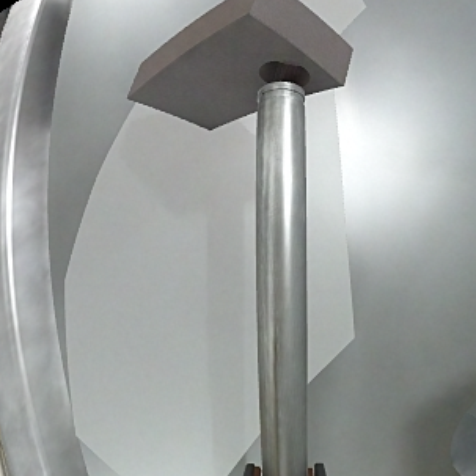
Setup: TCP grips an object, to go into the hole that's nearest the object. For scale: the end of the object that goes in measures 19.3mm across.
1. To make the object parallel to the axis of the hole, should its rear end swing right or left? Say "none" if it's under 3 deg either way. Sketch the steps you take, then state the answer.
Leading end at (281, 92)
50 mm back along its center line: (281, 190)
If it were straight, that would be at (255, 188)
The difference has a component of 25.1 px right
At about 2.59 px/mm, that's 25.1 / 2.59 = 9.7 mm
Its rear end leans asin(9.7 / 50) = 11° that way, so its leading end points left
So: Left
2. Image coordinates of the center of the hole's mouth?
(284, 75)
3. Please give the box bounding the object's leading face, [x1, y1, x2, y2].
[257, 80, 304, 103]
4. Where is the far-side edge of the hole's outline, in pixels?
(280, 87)
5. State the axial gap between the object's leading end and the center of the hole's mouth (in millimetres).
9.5
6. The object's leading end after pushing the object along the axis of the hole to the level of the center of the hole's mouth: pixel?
(285, 77)
